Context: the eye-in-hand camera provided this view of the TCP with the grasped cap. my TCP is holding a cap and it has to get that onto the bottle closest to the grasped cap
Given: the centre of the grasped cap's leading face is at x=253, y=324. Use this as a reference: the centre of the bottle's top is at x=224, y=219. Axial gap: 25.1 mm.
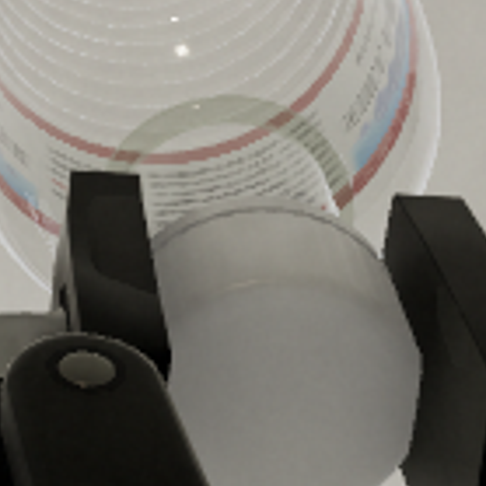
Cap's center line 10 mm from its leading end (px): x=268, y=380
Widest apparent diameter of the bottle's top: 264 px
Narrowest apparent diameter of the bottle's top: 231 px
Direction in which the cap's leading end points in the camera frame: [-0.01, -0.34, 0.94]
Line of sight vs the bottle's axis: 29°
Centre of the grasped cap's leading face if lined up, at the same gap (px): x=255, y=339
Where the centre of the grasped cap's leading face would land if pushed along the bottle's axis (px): x=222, y=205

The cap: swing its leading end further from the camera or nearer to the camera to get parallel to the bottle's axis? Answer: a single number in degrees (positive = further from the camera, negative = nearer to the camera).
-1

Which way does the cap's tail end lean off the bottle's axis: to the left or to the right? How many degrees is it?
0°

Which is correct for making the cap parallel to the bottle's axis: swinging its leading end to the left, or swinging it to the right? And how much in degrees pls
0°

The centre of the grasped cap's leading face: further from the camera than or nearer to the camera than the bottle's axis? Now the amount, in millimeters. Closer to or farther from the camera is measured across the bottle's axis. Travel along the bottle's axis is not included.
2 mm nearer
